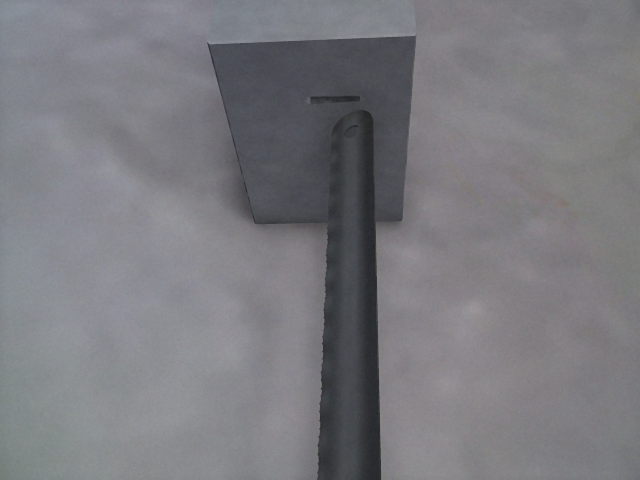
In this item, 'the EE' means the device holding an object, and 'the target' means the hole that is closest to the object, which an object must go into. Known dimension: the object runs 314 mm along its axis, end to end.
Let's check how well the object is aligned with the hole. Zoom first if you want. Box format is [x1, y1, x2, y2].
[250, 30, 440, 220]
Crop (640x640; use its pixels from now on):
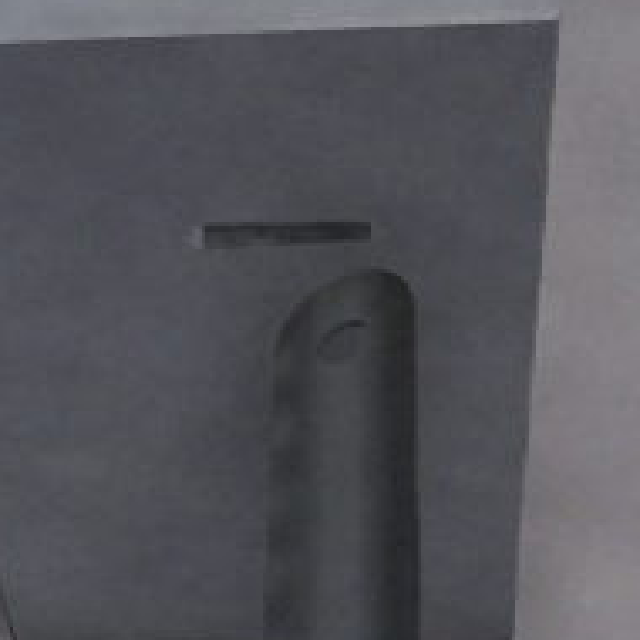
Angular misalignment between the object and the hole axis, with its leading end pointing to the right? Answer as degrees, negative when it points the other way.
1
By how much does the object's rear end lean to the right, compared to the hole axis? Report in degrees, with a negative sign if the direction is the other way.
-1
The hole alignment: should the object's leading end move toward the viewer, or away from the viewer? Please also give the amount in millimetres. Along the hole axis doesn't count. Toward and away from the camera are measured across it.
toward, 1.8 mm
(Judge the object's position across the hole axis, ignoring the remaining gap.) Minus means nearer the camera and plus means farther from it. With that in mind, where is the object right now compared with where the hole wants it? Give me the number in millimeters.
+1.8 mm
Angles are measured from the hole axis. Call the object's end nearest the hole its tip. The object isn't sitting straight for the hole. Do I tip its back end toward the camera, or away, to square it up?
Away
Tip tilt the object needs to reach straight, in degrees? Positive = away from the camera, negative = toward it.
-6°
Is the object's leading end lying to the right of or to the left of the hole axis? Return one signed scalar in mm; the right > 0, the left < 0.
4.0
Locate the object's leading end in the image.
[344, 279]
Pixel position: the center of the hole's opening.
[285, 235]
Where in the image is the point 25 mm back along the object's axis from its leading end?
[342, 542]
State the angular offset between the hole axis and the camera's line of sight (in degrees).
44 deg
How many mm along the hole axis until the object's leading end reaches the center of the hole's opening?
2.5 mm
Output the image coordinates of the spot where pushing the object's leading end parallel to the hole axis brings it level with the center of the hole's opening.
[344, 253]
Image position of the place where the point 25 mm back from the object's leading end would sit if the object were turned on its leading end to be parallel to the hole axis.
[349, 570]
